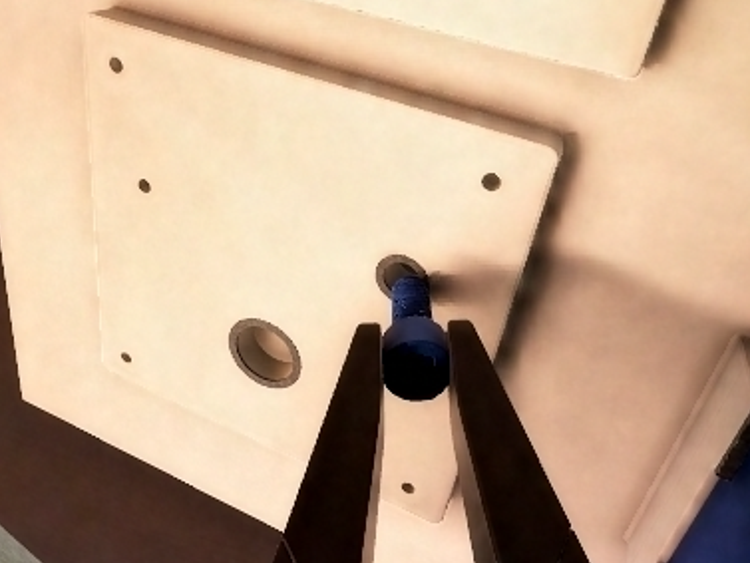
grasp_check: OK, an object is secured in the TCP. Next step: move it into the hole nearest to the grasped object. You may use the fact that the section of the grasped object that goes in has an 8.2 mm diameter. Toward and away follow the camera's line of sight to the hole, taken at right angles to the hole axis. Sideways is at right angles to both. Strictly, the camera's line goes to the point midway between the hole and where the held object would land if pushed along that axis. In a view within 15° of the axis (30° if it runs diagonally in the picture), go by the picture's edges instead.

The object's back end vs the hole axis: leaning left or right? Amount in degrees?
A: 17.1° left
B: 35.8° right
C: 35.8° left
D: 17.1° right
D

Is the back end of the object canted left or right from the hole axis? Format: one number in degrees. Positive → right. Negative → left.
+17.1

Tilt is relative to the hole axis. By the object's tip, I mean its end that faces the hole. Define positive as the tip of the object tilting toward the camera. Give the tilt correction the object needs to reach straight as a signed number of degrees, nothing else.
14.1

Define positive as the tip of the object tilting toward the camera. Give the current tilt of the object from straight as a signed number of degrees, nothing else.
-14.1
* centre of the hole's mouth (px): [401, 280]
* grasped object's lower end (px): [410, 292]
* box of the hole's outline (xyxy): [383, 262, 420, 297]
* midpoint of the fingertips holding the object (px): [406, 330]
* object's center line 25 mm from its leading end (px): [416, 362]
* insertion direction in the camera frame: [0.35, -0.36, 0.87]
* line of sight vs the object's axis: 29.5°
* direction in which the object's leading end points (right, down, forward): [-0.02, -0.31, 0.95]
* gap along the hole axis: 2.1 mm
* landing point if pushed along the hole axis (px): [413, 287]
